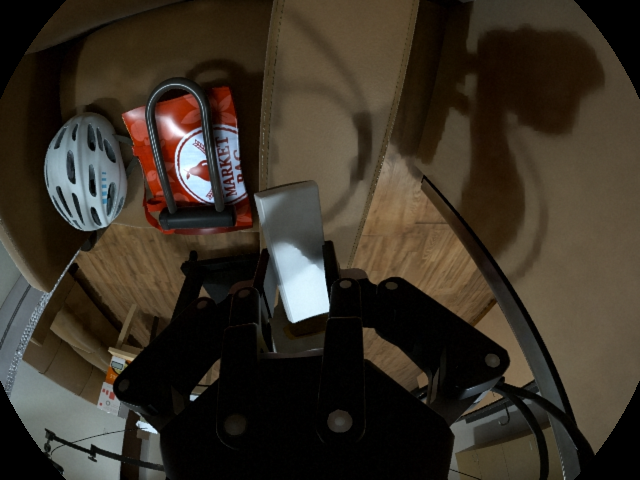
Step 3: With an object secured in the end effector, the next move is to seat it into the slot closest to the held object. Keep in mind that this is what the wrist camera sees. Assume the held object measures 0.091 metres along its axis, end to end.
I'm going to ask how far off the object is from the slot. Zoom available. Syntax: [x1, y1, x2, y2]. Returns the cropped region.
[250, 130, 460, 340]
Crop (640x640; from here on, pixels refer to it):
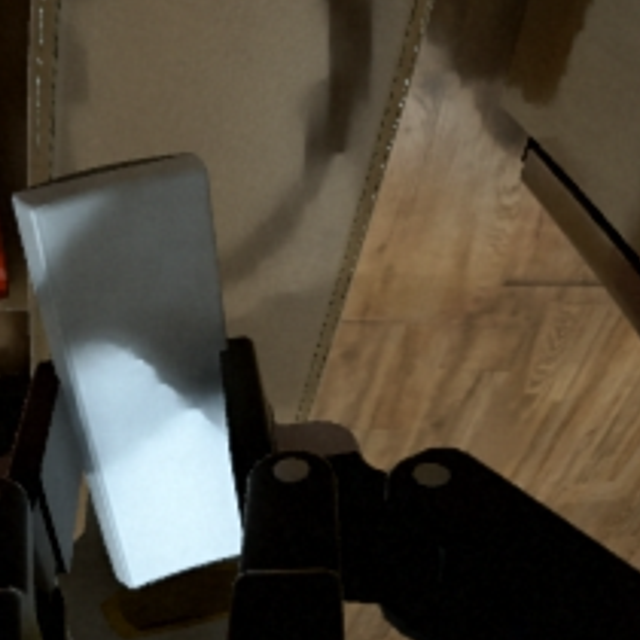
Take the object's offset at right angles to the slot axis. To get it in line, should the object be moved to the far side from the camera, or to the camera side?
To the far side from the camera, 1.5 mm.
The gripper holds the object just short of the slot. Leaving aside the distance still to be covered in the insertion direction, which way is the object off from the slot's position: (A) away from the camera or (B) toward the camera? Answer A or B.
B
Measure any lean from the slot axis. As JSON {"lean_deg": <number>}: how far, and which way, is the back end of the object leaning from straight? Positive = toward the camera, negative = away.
{"lean_deg": -6}
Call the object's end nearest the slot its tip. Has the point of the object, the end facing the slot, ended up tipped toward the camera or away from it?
Toward the camera
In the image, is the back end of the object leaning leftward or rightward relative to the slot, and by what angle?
Leftward, 15°
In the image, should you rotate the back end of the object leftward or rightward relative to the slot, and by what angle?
Rightward, 15°
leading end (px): (184, 561)
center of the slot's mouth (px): (190, 595)
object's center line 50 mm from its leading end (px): (148, 383)
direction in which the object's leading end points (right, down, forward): [0.11, 0.85, 0.52]
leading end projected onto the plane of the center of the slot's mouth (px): (177, 598)
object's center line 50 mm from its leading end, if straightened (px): (215, 409)
